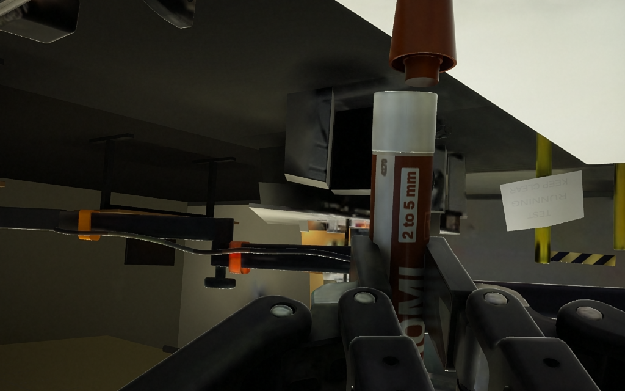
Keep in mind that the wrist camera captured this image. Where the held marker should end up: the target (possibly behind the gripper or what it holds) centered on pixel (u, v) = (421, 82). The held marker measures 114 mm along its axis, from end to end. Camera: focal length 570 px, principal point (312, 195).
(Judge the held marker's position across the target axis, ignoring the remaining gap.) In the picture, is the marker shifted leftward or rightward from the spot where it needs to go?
It's shifted leftward.
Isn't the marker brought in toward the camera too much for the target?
No
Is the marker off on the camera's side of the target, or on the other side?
the other side
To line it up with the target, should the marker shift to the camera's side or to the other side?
the camera's side
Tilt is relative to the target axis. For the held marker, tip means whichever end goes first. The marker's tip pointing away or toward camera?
toward
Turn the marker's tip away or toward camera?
away
